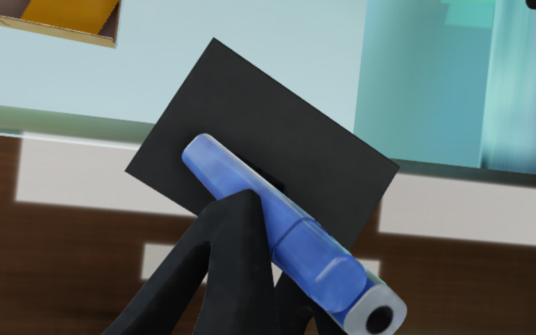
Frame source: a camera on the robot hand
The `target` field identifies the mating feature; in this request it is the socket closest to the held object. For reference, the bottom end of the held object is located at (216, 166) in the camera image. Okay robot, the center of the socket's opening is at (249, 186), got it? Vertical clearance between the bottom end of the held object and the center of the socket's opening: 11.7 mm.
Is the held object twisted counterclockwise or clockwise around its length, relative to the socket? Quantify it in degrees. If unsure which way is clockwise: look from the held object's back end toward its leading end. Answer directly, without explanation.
9° clockwise

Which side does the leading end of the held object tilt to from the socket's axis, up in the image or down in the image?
up

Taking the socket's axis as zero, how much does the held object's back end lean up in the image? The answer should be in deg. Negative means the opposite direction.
-17

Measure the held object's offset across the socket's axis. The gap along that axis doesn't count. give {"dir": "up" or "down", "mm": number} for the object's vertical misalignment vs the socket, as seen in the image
{"dir": "up", "mm": 7.1}

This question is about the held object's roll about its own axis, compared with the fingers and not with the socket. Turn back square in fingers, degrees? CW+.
-2°

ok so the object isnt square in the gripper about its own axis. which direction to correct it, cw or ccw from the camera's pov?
ccw

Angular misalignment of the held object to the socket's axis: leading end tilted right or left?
left

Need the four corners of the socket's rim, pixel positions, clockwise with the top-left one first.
(227, 146), (293, 189), (270, 225), (203, 183)

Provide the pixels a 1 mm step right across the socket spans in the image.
2.8

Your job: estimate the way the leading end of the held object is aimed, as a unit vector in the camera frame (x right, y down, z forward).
[-0.41, -0.31, 0.86]

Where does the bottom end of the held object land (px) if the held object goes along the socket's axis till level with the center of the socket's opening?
(213, 166)

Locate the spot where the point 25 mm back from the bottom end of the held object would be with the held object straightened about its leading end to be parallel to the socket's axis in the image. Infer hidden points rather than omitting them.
(225, 168)
